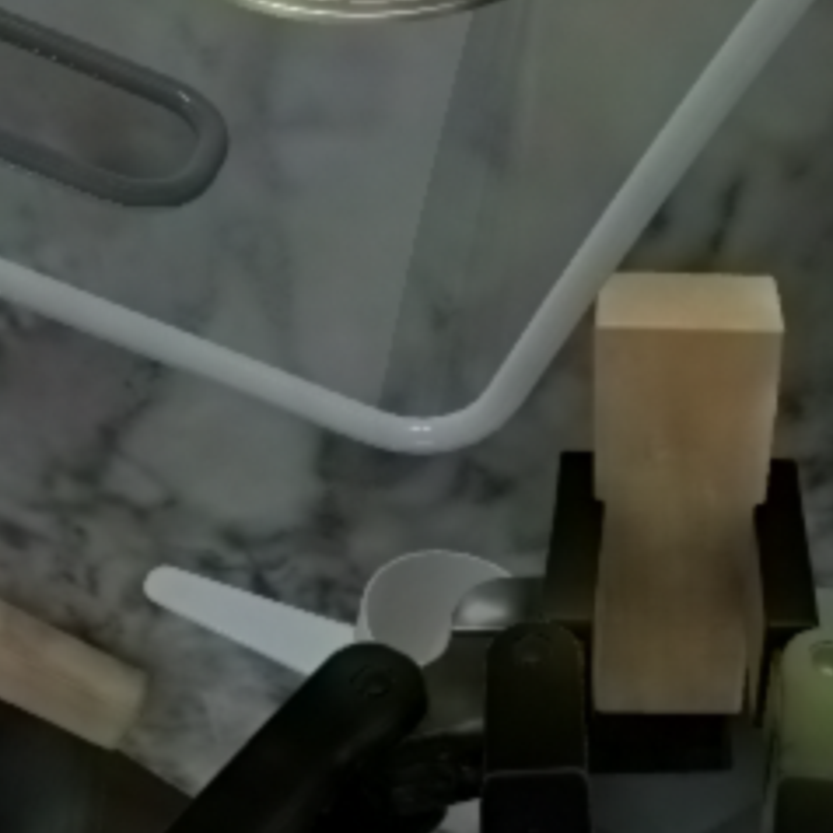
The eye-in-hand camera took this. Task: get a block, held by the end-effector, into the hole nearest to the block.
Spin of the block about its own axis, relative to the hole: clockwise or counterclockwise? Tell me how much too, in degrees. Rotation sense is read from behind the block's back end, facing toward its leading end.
Clockwise, 1 degree

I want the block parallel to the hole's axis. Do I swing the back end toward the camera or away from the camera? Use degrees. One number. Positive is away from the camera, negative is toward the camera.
-5

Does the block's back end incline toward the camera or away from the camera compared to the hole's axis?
Away

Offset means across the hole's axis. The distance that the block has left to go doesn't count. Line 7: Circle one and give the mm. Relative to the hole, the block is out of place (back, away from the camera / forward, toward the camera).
Back, away from the camera, 2.8 mm

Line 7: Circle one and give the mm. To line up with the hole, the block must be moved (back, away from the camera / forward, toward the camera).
Forward, toward the camera, 2.8 mm

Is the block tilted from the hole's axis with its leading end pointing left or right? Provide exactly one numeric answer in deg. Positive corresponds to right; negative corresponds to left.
-1

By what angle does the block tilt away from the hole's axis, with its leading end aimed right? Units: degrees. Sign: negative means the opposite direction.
-1

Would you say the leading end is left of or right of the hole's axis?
Right

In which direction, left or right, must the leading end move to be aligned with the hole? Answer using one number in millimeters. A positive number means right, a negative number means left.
-2.2

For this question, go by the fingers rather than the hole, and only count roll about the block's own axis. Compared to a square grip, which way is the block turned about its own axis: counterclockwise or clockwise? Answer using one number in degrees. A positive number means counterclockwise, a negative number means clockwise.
+1
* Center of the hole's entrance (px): (654, 731)
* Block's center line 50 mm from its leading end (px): (679, 451)
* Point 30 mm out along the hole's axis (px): (656, 624)
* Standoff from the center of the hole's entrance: 11.2 mm
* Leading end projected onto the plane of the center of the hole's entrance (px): (666, 719)
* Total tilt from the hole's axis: 5 degrees
